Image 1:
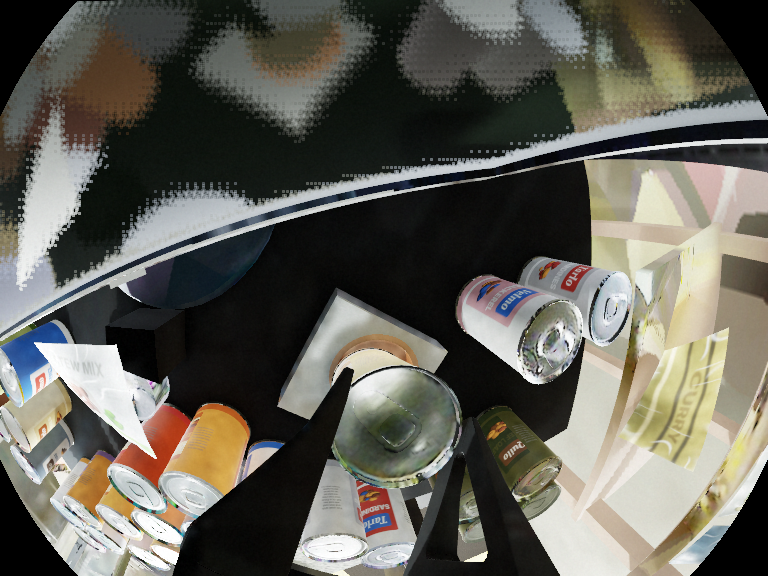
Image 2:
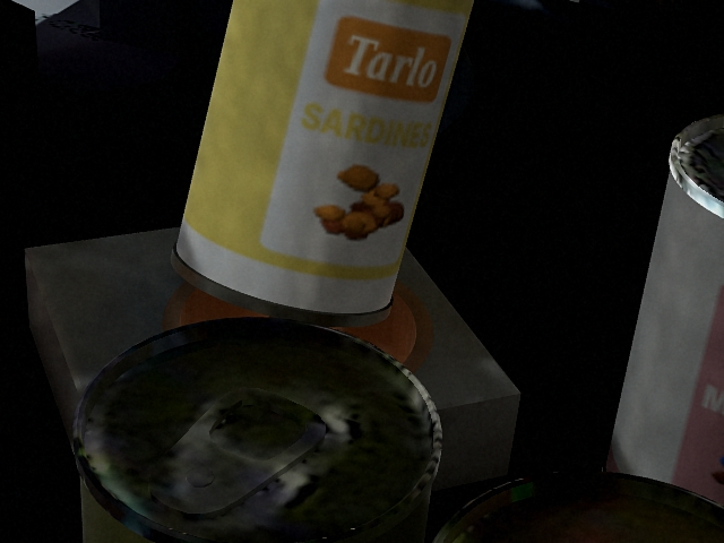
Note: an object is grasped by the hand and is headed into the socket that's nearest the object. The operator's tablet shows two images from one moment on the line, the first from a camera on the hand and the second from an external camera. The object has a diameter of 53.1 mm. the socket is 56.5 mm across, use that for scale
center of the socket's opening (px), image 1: x=374, y=376
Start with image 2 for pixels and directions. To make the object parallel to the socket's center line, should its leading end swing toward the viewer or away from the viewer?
away
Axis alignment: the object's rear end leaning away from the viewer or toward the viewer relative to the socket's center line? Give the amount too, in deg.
away, 16 degrees
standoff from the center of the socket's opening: 1.02 cm
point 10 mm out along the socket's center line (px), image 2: x=300, y=287
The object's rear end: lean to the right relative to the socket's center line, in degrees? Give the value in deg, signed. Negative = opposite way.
11
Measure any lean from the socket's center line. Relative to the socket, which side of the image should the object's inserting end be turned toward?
Right
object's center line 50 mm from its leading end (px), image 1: x=382, y=406
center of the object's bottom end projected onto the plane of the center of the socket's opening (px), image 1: x=368, y=379
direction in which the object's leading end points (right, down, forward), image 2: [-0.25, 0.93, 0.27]
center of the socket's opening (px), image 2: x=298, y=322
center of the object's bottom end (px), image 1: x=370, y=386
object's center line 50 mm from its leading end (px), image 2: x=333, y=77
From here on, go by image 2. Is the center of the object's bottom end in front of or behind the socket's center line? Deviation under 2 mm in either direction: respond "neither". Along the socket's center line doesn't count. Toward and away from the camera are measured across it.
neither
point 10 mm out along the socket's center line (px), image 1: x=377, y=383
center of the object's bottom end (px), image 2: x=281, y=282
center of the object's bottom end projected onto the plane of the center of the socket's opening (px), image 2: x=279, y=318
